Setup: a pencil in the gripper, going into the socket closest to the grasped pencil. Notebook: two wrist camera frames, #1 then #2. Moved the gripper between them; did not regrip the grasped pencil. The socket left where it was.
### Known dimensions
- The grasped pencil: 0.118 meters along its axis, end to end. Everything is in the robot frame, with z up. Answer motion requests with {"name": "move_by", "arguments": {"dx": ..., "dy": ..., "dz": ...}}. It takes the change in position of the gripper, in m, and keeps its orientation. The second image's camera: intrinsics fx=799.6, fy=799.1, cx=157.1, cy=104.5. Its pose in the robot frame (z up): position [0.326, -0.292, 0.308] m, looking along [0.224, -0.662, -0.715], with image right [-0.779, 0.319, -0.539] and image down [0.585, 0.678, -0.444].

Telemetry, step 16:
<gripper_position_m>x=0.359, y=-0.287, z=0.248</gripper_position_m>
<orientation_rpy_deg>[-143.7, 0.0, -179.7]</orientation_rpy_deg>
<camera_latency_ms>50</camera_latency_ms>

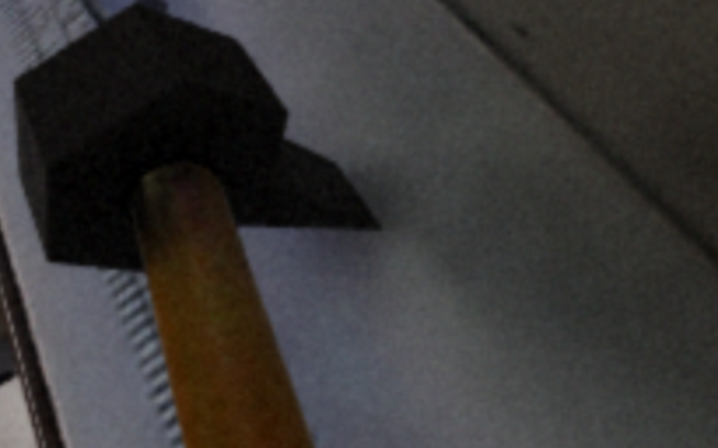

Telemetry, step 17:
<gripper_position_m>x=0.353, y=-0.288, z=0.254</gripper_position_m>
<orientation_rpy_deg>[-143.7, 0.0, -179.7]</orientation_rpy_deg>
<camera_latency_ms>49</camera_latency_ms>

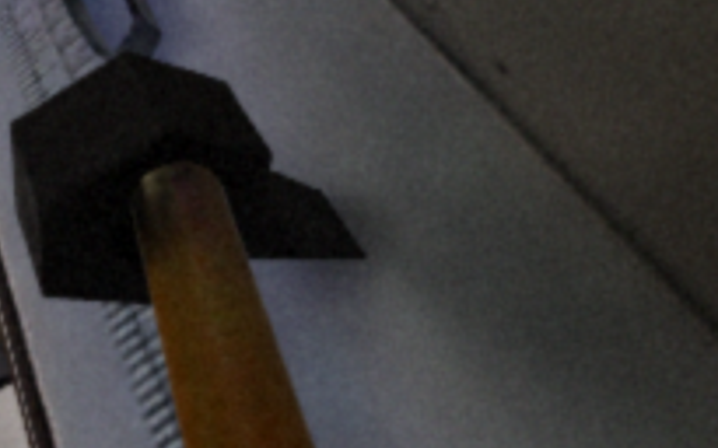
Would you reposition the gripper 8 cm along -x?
{"name": "move_by", "arguments": {"dx": -0.080, "dy": 0.000, "dz": 0.000}}
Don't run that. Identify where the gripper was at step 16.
x=0.359, y=-0.287, z=0.248
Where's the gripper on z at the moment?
0.254 m
